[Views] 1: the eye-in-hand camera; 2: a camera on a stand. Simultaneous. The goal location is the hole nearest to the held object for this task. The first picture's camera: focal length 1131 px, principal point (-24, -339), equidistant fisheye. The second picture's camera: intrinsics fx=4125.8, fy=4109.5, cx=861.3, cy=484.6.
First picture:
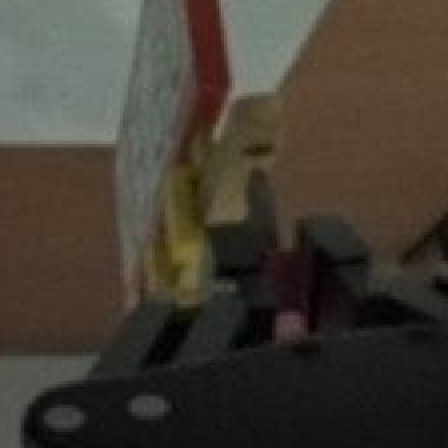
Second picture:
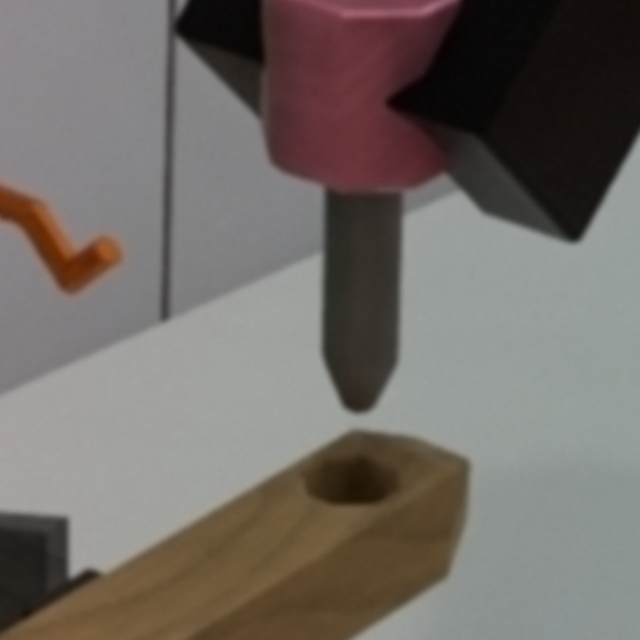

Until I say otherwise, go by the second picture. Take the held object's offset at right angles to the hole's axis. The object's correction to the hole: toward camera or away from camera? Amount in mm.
Toward camera, 2 mm.
